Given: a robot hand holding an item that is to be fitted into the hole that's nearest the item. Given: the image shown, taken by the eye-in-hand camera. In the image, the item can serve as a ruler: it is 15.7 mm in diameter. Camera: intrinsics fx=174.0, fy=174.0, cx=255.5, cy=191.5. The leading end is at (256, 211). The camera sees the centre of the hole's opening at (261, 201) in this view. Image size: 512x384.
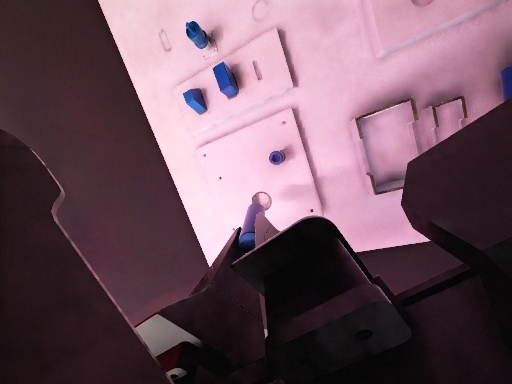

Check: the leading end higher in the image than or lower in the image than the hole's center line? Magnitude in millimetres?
2.0 mm higher
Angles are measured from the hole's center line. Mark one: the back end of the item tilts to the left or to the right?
right
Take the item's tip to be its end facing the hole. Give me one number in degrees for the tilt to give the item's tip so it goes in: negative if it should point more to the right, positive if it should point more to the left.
-12°
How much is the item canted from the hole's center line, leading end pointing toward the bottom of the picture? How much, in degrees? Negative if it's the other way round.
-3
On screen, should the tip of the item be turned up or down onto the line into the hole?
down
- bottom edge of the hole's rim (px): (261, 209)
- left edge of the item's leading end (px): (247, 211)
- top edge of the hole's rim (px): (261, 192)
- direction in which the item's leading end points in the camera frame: [0.06, -0.28, 0.96]
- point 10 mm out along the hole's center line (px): (259, 204)
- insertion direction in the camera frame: [0.26, -0.23, 0.94]
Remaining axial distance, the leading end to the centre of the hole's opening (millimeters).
Unclear from this far: about 33 to 52 mm. A closer look would help.
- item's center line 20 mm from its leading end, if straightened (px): (249, 220)
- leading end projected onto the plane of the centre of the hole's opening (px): (265, 199)
